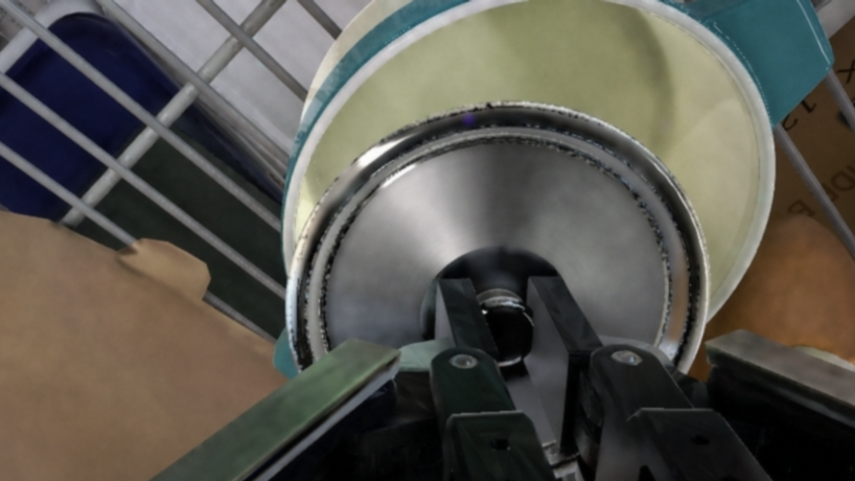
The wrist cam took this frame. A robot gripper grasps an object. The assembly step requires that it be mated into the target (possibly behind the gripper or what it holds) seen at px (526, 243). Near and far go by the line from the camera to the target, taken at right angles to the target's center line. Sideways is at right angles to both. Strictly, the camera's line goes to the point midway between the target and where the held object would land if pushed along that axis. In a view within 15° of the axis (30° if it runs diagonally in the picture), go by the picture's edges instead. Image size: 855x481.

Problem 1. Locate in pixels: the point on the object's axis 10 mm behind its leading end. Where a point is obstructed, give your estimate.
(499, 327)

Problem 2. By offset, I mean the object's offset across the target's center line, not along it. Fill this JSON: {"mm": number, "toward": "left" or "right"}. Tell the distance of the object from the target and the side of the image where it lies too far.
{"mm": 13, "toward": "left"}

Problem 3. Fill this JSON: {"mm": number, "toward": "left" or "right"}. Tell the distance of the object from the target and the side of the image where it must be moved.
{"mm": 13, "toward": "right"}

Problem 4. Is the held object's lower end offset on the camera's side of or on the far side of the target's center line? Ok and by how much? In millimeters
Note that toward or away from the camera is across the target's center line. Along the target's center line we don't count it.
far side, 1 mm

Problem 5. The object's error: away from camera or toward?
Away from the camera.

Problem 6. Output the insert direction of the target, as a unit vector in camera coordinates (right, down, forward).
[-0.06, -0.59, 0.80]

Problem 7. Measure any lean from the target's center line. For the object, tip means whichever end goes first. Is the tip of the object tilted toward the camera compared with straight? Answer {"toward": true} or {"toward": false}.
{"toward": false}

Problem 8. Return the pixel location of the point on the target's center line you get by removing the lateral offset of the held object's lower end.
(545, 287)

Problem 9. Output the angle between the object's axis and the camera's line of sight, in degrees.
25°

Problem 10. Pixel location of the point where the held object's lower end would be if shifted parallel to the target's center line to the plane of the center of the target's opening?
(478, 265)
